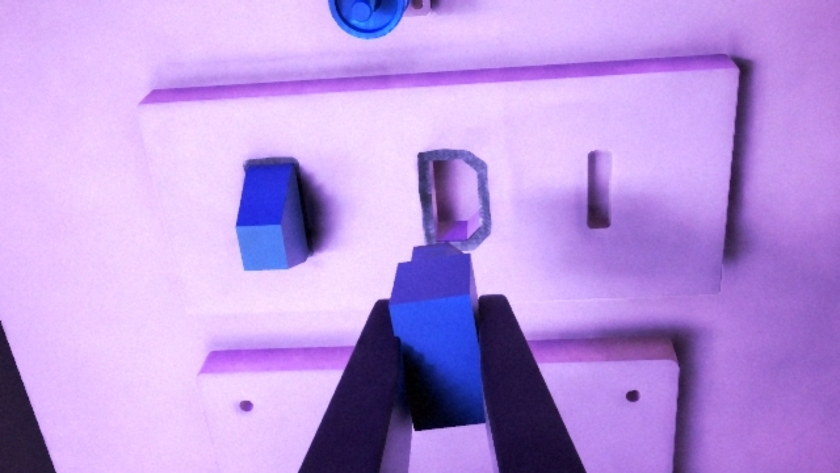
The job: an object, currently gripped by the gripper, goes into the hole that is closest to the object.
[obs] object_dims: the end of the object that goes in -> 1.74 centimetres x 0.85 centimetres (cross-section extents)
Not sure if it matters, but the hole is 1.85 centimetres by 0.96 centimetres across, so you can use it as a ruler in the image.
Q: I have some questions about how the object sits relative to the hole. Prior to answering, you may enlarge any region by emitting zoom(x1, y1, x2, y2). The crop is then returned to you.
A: zoom(240, 10, 610, 380)
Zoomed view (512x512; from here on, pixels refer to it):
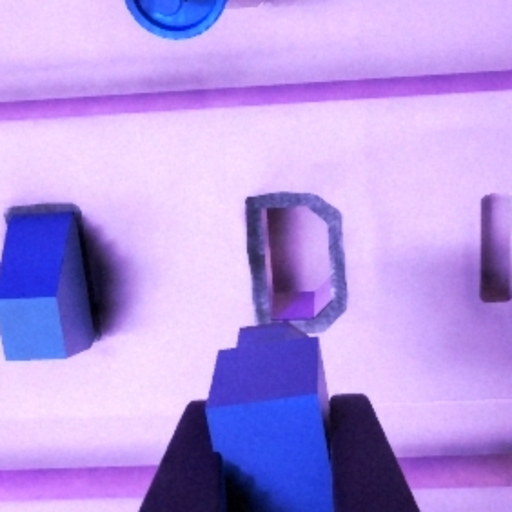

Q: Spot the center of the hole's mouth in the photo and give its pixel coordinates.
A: (297, 264)

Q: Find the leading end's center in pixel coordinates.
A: (285, 388)

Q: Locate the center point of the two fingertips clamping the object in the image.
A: (268, 419)

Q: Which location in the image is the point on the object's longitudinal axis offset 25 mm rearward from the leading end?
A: (278, 490)

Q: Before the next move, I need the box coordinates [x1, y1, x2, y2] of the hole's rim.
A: [261, 206, 331, 321]

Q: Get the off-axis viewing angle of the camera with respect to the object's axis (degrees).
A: 25°

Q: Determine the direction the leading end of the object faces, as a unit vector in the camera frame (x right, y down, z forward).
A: [0.06, -0.36, 0.93]

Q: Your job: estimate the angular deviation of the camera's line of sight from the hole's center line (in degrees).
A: 26°

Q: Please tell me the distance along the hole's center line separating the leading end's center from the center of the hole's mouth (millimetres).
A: 34.3 mm

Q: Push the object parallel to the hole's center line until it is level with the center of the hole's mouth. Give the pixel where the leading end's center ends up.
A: (294, 266)

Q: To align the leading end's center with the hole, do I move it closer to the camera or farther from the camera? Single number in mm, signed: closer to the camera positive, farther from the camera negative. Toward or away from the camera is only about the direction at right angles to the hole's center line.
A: 0.3

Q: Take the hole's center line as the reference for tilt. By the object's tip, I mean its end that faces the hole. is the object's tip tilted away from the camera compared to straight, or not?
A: yes

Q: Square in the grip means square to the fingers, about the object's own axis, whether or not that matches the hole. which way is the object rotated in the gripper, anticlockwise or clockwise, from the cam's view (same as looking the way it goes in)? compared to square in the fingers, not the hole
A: anticlockwise

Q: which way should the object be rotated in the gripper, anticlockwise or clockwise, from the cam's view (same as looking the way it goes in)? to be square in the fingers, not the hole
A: clockwise

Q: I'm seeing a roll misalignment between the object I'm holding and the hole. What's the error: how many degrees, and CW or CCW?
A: 5° CCW

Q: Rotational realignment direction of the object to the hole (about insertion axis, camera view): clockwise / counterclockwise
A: clockwise
